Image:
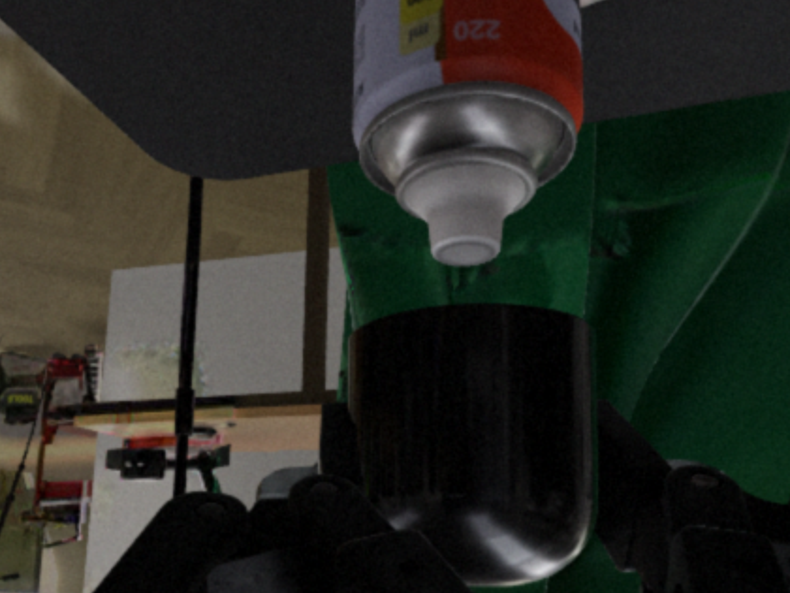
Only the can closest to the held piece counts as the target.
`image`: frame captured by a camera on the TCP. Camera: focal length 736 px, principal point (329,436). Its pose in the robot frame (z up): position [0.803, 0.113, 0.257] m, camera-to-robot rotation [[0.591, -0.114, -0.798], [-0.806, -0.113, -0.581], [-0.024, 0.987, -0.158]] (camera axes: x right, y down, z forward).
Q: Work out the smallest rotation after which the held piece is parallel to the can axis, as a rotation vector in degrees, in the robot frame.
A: [0, 0, 0]

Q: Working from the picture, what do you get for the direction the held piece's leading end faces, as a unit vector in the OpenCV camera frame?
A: [0.02, -0.99, 0.15]

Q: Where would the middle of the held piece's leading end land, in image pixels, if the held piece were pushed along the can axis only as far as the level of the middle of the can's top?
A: (467,251)

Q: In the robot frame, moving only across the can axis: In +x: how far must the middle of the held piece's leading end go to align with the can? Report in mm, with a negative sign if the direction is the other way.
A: -1.4

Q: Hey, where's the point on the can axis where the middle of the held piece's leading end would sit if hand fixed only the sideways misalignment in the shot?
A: (465,344)

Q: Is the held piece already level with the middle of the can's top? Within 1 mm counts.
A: no

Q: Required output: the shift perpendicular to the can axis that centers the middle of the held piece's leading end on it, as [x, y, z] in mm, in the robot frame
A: [-1.4, -0.8, 0.0]

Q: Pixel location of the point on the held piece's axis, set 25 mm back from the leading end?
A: (469,453)

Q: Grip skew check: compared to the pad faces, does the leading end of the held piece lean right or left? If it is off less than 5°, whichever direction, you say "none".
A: none

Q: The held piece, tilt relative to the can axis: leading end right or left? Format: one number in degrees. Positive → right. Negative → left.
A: 0

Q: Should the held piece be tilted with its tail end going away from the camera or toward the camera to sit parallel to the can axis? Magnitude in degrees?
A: 0°

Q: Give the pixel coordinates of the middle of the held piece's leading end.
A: (467,342)

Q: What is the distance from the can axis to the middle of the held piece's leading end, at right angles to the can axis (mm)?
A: 1.6
